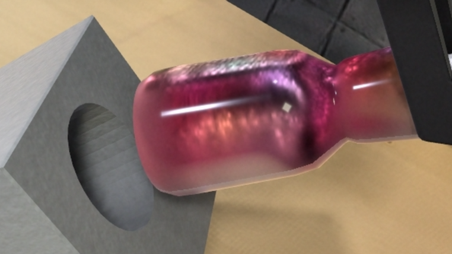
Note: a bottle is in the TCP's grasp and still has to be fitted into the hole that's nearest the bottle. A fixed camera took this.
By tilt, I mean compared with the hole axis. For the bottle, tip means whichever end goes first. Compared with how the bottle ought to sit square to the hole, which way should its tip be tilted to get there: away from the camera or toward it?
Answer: Away from the camera
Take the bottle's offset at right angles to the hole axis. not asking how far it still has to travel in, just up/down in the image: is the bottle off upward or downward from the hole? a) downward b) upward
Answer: b
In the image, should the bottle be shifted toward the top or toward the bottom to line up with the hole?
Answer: Toward the bottom
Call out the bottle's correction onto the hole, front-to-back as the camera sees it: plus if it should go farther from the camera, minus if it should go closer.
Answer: -9.6 mm
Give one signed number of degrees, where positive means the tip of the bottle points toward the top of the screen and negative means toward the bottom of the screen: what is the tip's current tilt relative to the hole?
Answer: 14.3
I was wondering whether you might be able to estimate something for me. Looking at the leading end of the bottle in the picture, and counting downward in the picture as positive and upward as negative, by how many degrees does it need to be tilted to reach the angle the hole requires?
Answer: +14.3°
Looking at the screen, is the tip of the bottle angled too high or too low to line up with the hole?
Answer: Too high
